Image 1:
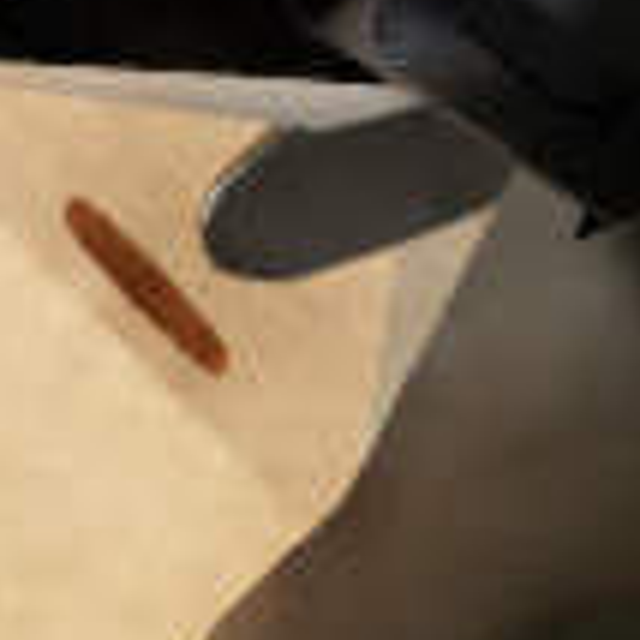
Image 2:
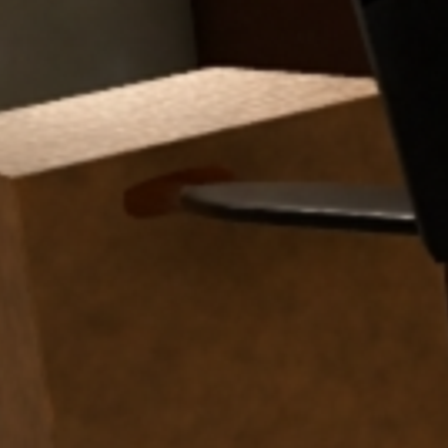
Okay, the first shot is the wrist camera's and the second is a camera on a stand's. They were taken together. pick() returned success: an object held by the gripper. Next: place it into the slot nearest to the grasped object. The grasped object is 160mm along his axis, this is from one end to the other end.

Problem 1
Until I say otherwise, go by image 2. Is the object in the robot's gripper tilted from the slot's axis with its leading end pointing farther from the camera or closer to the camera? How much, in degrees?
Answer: 1 degree farther
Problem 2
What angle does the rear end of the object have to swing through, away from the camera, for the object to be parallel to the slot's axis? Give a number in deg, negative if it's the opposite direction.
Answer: 1
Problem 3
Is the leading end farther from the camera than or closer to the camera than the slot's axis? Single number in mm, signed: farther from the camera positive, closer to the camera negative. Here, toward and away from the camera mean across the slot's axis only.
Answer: -0.4
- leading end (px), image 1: (215, 254)
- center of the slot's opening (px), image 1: (148, 287)
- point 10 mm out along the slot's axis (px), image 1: (273, 209)
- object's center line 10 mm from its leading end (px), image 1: (337, 181)
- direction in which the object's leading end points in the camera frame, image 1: [-0.82, 0.48, 0.32]
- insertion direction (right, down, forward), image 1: [-0.83, 0.51, 0.23]
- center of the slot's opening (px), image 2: (180, 192)
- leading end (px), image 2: (197, 197)
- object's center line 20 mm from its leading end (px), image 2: (290, 202)
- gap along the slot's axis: 5.0 mm
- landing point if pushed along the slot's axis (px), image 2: (177, 192)
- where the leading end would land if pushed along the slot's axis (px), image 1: (153, 293)
